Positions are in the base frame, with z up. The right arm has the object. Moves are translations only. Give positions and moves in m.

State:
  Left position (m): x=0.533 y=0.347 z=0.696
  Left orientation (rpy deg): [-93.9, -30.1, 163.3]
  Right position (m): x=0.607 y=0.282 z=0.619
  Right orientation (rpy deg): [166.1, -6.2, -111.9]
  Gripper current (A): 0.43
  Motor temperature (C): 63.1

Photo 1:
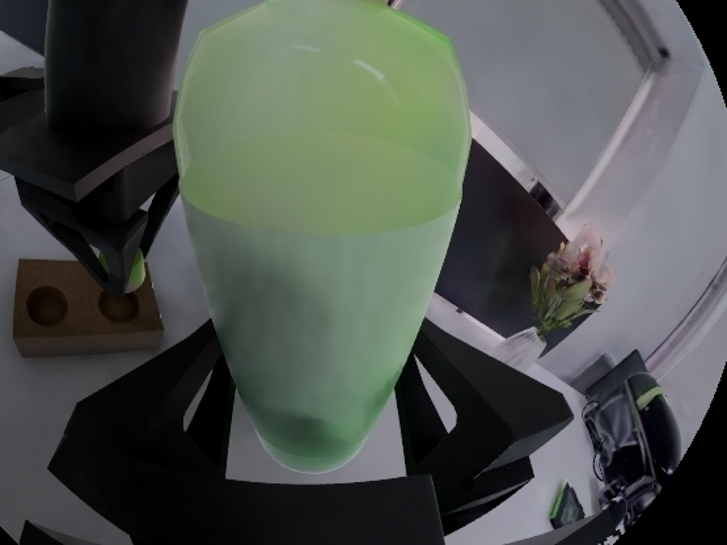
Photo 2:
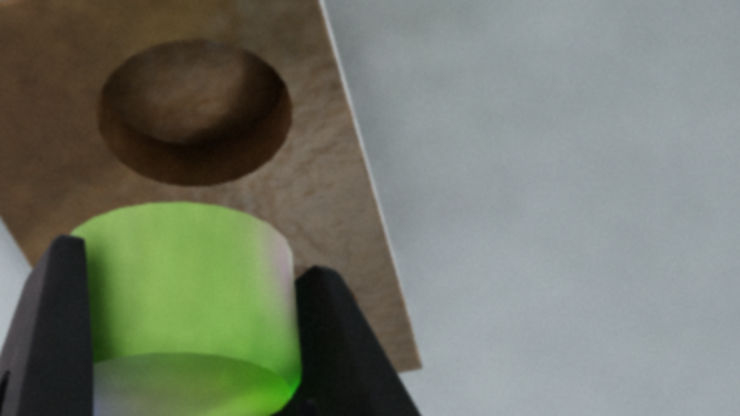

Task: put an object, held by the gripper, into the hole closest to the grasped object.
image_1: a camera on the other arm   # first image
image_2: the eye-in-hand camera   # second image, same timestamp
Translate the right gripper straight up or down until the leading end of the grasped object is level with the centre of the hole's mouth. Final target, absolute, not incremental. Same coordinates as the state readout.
x=0.607 y=0.282 z=0.591
